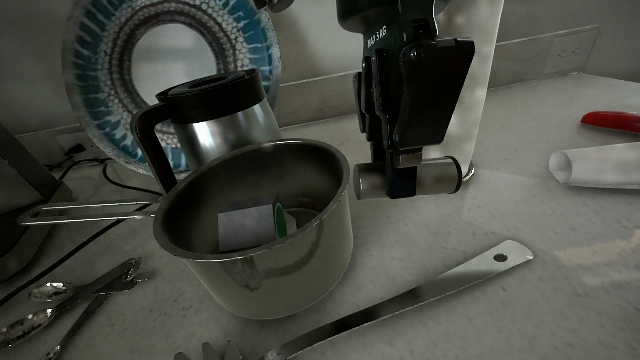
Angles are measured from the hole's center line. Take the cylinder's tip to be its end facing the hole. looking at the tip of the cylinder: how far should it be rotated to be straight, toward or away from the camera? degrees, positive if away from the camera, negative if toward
+4°
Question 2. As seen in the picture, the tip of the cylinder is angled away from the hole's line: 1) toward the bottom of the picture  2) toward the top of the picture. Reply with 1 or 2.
2
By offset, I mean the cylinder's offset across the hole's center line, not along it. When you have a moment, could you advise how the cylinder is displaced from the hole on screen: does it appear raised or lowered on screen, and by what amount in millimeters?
Raised, 25.6 mm
